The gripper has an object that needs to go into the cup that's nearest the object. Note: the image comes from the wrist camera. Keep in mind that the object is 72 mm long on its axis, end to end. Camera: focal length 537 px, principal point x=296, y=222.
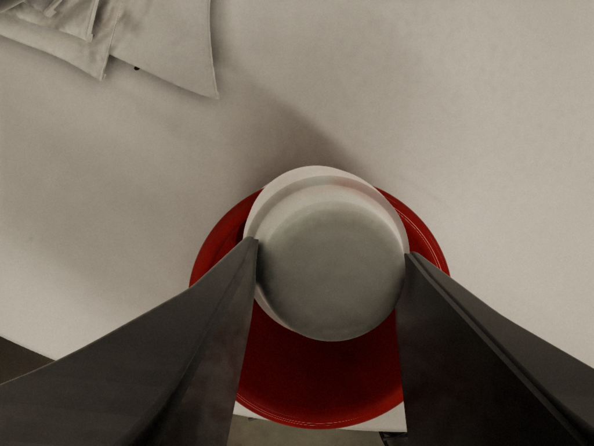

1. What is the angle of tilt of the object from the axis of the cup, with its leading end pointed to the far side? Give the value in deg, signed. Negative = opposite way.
1
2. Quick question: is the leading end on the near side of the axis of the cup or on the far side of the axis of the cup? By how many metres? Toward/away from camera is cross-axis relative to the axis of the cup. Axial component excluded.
0.027 m to the near side
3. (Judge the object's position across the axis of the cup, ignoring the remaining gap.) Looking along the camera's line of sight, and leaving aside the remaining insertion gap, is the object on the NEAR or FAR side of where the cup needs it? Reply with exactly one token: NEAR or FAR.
NEAR
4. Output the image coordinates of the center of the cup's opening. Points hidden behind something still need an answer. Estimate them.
x=322, y=310
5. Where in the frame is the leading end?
x=315, y=234
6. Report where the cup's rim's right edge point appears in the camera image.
x=442, y=293
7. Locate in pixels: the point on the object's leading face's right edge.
x=384, y=224
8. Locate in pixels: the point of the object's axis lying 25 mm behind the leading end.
x=319, y=253
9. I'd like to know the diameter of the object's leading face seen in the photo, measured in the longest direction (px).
138
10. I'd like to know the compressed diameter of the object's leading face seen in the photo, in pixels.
135
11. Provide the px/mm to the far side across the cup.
2.8
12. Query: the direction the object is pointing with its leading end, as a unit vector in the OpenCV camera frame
[-0.01, -0.18, 0.98]
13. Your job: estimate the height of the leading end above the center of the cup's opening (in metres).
0.003
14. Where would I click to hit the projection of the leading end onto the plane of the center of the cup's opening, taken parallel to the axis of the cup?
x=315, y=232
